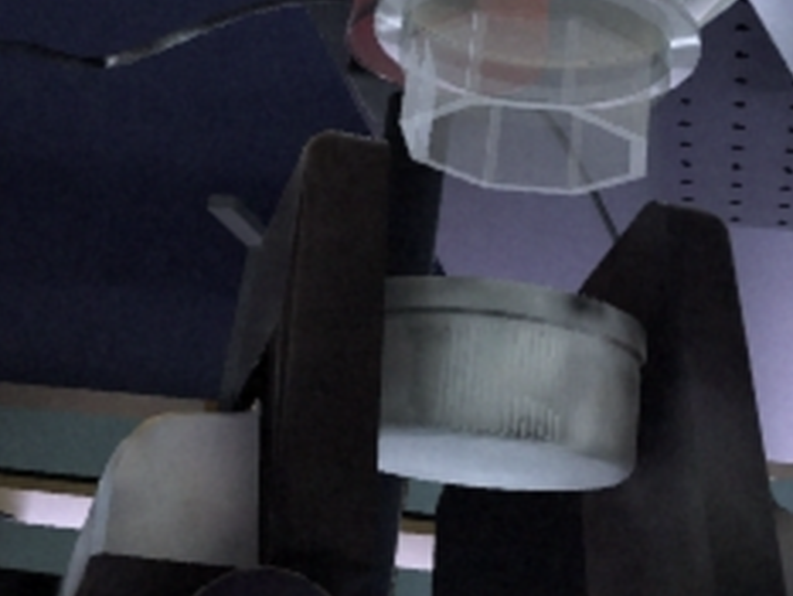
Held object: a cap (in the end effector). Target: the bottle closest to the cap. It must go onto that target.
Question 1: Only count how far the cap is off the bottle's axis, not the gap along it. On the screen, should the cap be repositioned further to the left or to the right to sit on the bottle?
It should be repositioned further to the right.

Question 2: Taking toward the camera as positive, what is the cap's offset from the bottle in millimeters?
-6.2 mm

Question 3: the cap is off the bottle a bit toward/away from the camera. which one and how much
away, 6.2 mm

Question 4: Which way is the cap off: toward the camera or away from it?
Away from the camera, 6.2 mm.
